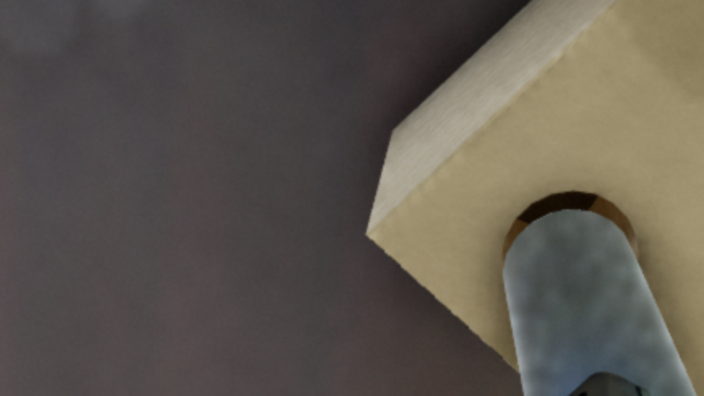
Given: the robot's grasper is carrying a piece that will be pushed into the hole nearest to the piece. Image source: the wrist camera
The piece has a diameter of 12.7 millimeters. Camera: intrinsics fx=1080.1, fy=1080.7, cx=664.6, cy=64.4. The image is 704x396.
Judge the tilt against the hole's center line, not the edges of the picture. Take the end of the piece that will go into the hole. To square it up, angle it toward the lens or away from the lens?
Away from the lens
